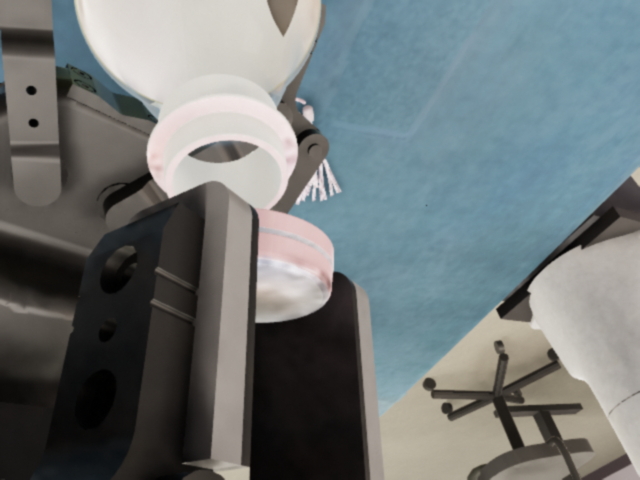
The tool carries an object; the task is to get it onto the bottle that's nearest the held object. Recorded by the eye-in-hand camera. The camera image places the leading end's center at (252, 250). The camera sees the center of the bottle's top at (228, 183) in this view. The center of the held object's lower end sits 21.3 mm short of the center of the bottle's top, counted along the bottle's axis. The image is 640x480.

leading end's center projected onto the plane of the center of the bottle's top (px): (238, 167)
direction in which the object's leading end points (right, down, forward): [0.02, -0.87, 0.49]
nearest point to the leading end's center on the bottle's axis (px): (240, 266)
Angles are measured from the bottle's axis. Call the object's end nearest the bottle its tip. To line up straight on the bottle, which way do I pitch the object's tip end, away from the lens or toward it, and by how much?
Away from the lens, 10.8°
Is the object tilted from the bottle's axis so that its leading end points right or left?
right
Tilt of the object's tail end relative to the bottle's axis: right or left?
left
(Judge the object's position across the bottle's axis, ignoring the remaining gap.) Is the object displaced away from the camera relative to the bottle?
No
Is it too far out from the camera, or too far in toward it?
Too far in toward the camera, 3.8 mm.
